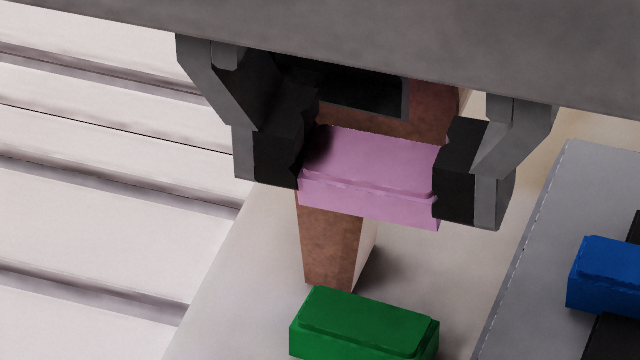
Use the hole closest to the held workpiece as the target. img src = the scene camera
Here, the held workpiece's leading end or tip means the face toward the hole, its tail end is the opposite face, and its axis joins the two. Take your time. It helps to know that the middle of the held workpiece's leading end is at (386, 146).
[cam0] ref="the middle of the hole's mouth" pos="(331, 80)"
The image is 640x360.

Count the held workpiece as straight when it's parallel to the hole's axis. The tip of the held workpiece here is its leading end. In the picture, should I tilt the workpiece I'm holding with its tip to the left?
No

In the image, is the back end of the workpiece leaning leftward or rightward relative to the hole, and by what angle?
Rightward, 5°

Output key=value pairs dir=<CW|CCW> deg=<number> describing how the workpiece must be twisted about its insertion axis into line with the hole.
dir=CW deg=2

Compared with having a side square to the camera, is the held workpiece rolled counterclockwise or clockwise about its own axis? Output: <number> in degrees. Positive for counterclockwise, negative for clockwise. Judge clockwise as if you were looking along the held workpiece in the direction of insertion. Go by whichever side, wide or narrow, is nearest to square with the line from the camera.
+16

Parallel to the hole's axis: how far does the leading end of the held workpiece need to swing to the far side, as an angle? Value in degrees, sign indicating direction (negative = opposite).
+11

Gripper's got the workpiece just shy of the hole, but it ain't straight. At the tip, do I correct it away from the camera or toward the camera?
Away

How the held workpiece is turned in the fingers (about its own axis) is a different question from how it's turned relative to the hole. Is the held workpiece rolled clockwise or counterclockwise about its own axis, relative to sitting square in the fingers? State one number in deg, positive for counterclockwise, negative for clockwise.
+1

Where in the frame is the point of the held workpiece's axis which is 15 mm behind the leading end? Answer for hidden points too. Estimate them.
(366, 199)

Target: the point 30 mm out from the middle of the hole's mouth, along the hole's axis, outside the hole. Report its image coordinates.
(287, 163)

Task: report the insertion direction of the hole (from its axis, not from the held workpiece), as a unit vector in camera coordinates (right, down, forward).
[0.32, -0.62, 0.71]

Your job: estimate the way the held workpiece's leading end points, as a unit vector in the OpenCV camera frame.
[0.29, -0.77, 0.57]

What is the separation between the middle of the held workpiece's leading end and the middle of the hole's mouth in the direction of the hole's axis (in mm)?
11.5 mm

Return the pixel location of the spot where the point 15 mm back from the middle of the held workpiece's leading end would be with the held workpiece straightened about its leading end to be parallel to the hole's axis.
(365, 189)

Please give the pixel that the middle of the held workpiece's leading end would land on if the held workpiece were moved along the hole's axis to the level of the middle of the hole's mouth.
(401, 115)

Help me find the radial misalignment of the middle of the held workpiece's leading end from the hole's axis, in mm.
17.7 mm
